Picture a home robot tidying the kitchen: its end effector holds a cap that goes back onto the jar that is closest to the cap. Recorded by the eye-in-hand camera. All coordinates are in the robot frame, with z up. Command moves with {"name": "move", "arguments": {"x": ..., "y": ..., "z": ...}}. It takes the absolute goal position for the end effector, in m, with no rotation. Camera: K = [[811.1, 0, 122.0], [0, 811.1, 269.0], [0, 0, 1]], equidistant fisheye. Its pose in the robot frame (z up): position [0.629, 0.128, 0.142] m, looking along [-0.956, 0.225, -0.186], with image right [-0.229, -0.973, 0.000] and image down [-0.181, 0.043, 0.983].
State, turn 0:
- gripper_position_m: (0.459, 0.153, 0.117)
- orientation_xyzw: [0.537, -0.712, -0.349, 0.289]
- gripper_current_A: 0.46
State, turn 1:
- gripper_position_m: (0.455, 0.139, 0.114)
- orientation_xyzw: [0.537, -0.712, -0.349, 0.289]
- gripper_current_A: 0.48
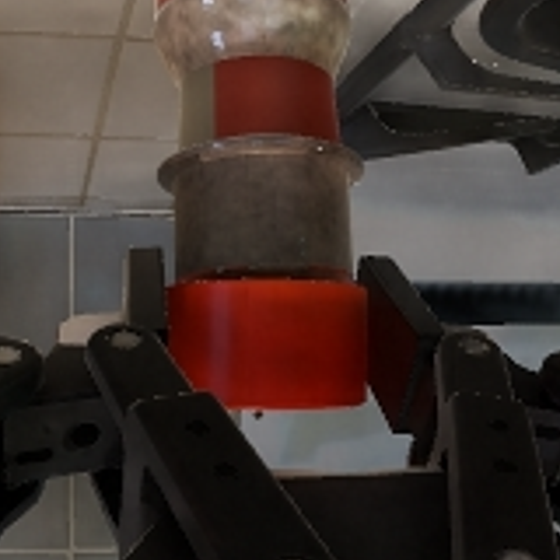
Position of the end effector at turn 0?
(0.459, 0.153, 0.117)
